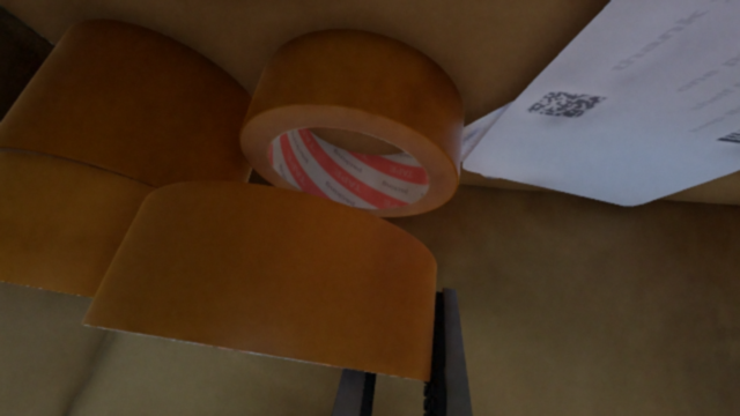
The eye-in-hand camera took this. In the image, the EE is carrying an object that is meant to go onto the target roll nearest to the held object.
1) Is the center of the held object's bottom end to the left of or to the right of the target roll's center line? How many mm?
13 mm left
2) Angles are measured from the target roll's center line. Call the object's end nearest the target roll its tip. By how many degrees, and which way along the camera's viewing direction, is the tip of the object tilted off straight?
5° away from the camera
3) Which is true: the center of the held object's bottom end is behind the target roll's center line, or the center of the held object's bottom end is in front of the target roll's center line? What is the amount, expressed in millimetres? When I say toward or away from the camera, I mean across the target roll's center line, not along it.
16 mm in front
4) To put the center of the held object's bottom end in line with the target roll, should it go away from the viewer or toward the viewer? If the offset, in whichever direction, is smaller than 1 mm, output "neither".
away
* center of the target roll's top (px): [348, 176]
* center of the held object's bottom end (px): [297, 253]
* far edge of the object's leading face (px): [295, 281]
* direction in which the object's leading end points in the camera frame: [0.15, -0.88, 0.44]
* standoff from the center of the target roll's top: 44 mm
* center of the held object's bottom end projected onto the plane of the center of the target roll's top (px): [323, 152]
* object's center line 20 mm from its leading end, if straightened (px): [283, 308]
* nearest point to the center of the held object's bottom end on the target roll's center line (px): [328, 267]
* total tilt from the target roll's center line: 5°
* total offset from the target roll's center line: 21 mm
